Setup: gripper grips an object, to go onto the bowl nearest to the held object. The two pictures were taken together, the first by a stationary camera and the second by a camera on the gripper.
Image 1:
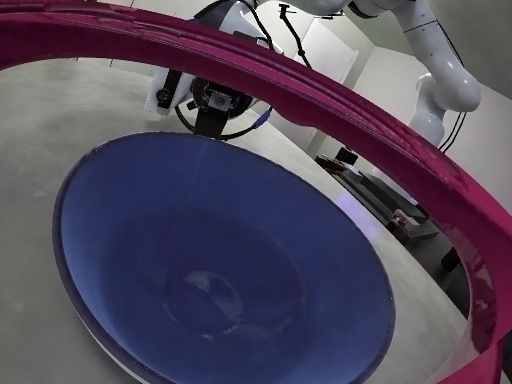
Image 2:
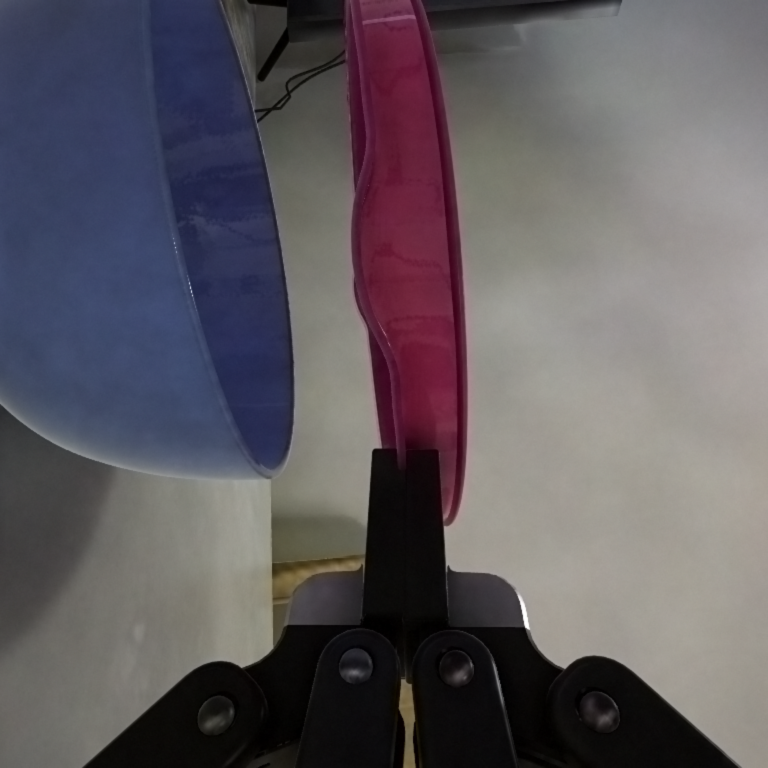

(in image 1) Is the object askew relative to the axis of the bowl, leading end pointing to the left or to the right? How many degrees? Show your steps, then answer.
Leading end at (236, 128)
20 mm back along its center line: (259, 73)
If it were straight, that would be at (261, 74)
The difference has a component of 1.7 px to the left
At about 3.06 px/mm, that's 1.7 / 3.06 = 0.6 mm
Its back end leans asin(0.6 / 20) = 2° that way, so its leading end points to the right
Answer: right, 2 degrees
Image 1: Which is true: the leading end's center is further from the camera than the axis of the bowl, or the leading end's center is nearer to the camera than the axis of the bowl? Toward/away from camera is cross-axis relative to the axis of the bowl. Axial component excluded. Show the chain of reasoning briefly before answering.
Image 1: leading end at (236, 128), bowl at (256, 210)
Image 2: leading end at (351, 284), bowl at (250, 234)
Let g be the gap along the axis, d the offset away from image 1's camera, and s the offset to the right in image 1
s ≈ -20.2 mm
In image 1 it looks 21.2 mm out along the axis: 0.87 g + 0.49 d + 0.06 s = 21.2
In image 2 it looks 29.6 mm out along the axis: 0.99 g - 0.17 d - 0.02 s = 29.6
Solving: g = 28.6 mm, d = -5.1 mm
Answer: nearer
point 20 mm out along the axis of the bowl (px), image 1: (278, 170)
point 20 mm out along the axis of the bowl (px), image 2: (315, 227)
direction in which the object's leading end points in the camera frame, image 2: [-0.99, 0.10, -0.04]
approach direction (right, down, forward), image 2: [-0.99, 0.13, -0.03]
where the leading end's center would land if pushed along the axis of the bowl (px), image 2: (265, 295)
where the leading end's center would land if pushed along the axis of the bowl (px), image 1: (207, 195)
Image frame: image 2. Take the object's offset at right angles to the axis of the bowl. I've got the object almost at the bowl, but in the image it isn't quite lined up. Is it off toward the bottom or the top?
bottom
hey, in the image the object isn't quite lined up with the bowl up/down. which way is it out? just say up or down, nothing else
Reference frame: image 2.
down
